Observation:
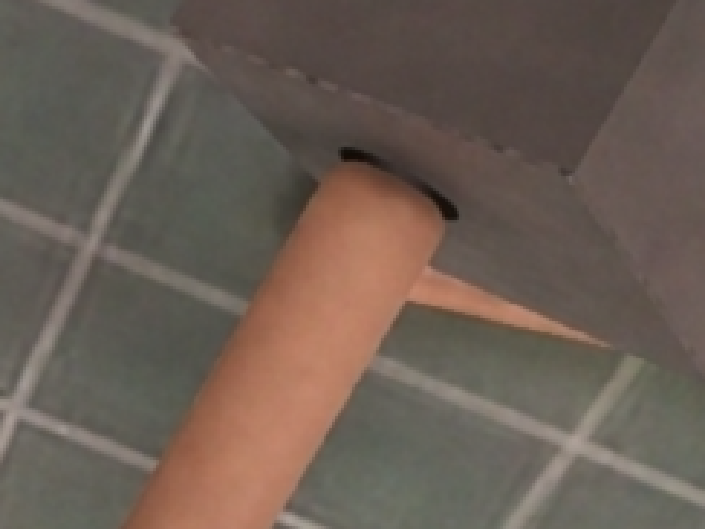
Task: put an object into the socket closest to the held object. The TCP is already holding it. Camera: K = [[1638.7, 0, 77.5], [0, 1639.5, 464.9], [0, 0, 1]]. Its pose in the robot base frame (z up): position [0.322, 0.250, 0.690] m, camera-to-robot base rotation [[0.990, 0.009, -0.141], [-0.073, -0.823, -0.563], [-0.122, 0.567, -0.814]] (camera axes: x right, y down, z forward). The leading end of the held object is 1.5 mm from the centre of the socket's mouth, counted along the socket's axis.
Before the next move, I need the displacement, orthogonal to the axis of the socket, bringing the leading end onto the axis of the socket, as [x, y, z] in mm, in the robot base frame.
[-0.2, -4.2, -5.8]

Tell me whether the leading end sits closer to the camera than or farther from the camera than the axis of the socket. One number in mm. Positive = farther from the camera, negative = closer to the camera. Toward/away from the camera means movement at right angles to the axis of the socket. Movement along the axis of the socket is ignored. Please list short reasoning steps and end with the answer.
Leading end at (397, 183), socket at (398, 184)
Gap along the axis ≈ 1.5 mm
Pushed straight in, it lands at (403, 172)
Its miss has a component of 13.1 px closer to the camera
Scale that way ≈ 1.83 px/mm
Offset = 13.1 / 1.83 = 7.2 mm
Answer: -7.2

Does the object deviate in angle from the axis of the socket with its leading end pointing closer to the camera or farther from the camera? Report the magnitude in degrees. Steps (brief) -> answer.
If it were straight, the object would be seen about 78° from end-on
It's seen about 82° from end-on
Its tail end leans 82 - 78 = 4° farther from the camera, so its leading end points closer to the camera
Answer: 4° closer

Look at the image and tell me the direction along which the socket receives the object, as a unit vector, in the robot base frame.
[0.50, 0.69, -0.53]

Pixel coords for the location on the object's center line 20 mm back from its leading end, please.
(311, 330)

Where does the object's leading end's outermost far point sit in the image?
(392, 190)

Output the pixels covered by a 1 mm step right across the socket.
8.2

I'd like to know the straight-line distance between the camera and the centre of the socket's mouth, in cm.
20.8 cm

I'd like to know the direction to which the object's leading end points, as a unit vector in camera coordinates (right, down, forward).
[0.49, -0.86, -0.11]

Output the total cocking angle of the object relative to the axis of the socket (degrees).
5
